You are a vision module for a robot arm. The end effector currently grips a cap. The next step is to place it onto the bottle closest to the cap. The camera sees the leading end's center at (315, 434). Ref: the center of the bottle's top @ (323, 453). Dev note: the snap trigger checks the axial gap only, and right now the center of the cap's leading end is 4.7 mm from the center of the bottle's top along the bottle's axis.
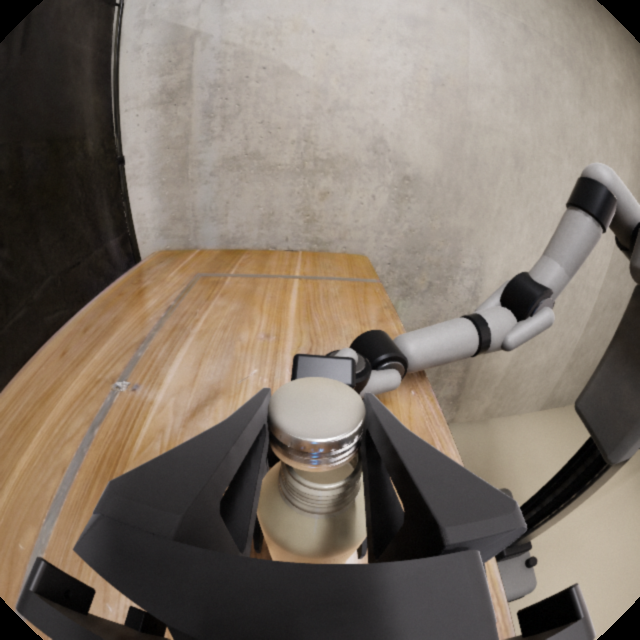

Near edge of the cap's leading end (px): (310, 471)
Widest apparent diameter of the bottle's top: 81 px
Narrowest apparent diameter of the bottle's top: 65 px
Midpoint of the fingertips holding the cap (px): (317, 402)
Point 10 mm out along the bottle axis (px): (325, 439)
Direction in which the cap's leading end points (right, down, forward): [-0.05, 0.90, 0.43]
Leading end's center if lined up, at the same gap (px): (324, 446)
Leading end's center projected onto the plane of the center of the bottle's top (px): (314, 440)
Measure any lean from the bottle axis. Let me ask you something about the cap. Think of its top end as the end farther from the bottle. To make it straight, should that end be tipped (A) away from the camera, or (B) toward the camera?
B
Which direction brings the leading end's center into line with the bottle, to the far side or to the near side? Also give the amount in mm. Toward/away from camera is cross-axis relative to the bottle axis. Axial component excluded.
Near side, 6 mm
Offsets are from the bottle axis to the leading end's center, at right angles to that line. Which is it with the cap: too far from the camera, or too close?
Too far from the camera, 6 mm.
